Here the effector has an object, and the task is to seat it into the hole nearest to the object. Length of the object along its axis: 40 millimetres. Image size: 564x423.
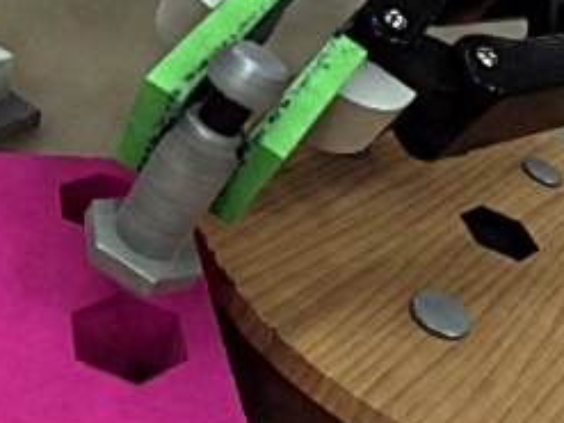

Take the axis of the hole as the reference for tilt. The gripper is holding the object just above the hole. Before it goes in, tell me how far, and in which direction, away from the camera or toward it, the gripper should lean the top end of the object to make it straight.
2 degrees, toward the camera

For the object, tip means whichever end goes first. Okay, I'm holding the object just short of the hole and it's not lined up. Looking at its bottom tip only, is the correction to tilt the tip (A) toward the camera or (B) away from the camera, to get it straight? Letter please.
B

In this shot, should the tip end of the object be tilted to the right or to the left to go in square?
It should be tilted to the right.

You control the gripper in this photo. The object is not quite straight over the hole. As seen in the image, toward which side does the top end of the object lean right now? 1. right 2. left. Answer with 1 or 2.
1

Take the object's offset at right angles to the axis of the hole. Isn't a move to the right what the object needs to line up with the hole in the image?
Yes

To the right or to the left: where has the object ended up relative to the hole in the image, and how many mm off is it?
To the left, 2 mm

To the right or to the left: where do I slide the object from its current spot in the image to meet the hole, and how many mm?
To the right, 2 mm

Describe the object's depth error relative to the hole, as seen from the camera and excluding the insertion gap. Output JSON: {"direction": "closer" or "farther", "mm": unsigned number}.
{"direction": "farther", "mm": 1}

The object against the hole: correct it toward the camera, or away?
toward the camera

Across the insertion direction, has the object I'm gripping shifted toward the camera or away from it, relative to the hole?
It has shifted away from the camera.
